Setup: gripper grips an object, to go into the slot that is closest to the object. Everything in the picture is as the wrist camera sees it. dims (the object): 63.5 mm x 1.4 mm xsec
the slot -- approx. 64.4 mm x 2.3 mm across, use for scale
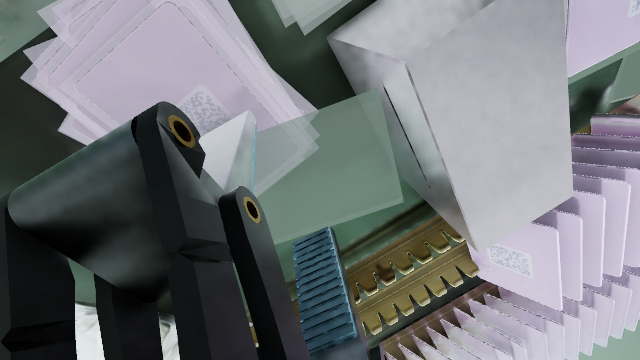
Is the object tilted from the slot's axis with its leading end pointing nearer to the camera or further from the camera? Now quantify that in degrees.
0 degrees
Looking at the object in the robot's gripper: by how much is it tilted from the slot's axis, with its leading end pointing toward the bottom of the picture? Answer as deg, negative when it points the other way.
15
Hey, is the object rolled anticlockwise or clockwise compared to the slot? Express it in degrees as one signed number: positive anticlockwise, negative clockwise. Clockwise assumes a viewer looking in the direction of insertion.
1
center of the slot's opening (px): [409, 142]
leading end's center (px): [392, 152]
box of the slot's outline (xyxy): [381, 80, 430, 190]
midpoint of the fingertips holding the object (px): [277, 186]
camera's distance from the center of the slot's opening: 13.8 cm
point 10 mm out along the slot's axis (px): [390, 155]
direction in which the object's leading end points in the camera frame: [0.94, -0.33, -0.09]
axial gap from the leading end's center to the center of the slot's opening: 7 mm
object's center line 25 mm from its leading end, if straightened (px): [347, 181]
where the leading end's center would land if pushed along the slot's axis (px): [406, 143]
